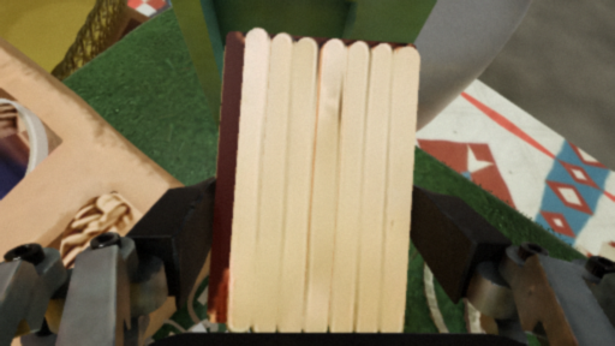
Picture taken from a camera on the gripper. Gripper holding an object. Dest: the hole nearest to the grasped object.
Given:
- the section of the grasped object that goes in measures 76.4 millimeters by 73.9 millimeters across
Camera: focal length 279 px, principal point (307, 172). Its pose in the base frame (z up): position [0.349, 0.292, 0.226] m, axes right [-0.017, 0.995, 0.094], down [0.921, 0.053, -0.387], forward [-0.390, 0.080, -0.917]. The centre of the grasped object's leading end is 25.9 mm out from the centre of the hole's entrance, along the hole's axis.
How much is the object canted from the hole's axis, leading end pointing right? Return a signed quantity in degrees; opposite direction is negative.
0
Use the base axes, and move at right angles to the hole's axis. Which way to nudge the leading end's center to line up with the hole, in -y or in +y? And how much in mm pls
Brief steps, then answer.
Move right ≈ -19.8 mm, along [0.00, 1.00, 0.02]
Move away from the camera ≈ 17.2 mm, along [0.00, 0.02, -1.00]
y: -19.8 × 1.0 + 17.2 × 0.02 = -19.5 mm
So: -y, 19.5 mm
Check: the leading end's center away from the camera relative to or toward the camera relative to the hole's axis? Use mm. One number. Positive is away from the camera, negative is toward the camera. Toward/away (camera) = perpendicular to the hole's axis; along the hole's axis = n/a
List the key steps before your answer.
Leading end at (315, 70), hole at (279, 54)
Gap along the axis ≈ 25.9 mm
Pushed straight in, it lands at (315, 32)
Its miss has a component of 24.8 px toward the camera
Scale that way ≈ 1.44 px/mm
Offset = 24.8 / 1.44 = 17.2 mm
So: -17.2
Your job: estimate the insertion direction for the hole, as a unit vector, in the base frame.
[-1.00, 0.00, 0.00]
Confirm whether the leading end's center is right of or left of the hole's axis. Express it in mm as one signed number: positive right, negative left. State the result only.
19.8
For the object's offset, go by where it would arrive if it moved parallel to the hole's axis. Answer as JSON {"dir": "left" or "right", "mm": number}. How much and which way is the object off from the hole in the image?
{"dir": "right", "mm": 19.8}
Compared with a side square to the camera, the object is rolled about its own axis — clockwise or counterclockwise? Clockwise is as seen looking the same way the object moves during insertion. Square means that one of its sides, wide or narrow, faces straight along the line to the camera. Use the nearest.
Clockwise
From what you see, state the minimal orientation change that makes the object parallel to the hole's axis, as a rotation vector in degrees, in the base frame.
[0, -22, -1]
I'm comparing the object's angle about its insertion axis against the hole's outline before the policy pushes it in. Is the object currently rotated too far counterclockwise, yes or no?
Yes.
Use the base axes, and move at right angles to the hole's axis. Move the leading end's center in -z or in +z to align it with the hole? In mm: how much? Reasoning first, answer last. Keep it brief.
Move right ≈ -19.8 mm, along [0.00, 1.00, 0.02]
Move away from the camera ≈ 17.2 mm, along [0.00, 0.02, -1.00]
z: -19.8 × 0.02 + 17.2 × -1.0 = -17.6 mm
So: -z, 17.6 mm
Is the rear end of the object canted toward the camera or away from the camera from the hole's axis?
Away
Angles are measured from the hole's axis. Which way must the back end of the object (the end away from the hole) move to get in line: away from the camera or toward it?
Toward it
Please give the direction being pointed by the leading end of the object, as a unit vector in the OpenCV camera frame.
[0.04, -1.00, 0.01]
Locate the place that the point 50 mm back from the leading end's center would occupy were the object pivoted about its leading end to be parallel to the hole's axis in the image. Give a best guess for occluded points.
(314, 160)
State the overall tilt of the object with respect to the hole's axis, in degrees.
22°
